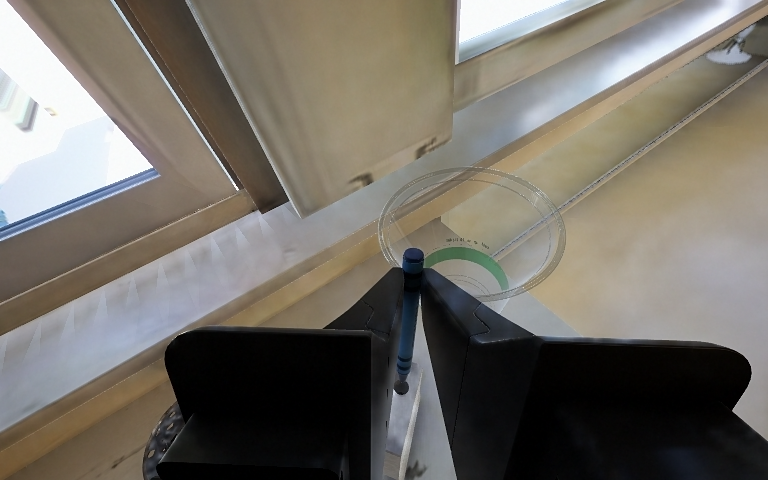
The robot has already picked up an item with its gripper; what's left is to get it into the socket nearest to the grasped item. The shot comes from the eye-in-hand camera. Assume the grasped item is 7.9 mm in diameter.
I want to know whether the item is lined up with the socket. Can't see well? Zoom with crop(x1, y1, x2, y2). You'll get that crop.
crop(350, 320, 450, 420)
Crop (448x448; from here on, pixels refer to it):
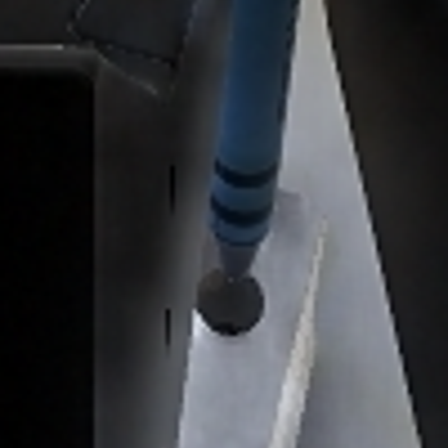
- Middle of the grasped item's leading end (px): [234, 268]
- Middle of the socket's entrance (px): [229, 300]
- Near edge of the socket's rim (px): [226, 335]
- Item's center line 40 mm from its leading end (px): [254, 55]
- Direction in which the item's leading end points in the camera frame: [-0.01, 0.82, 0.57]
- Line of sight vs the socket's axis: 29.3°
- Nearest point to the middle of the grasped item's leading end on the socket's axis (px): [234, 248]
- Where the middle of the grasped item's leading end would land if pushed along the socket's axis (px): [230, 320]

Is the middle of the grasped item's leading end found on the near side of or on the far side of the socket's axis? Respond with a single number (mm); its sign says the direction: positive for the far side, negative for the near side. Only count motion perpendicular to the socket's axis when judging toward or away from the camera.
-2.5

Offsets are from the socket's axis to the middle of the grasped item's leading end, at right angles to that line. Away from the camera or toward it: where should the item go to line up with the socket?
Away from it

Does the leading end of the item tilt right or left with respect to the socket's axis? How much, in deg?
Left, 0.2°
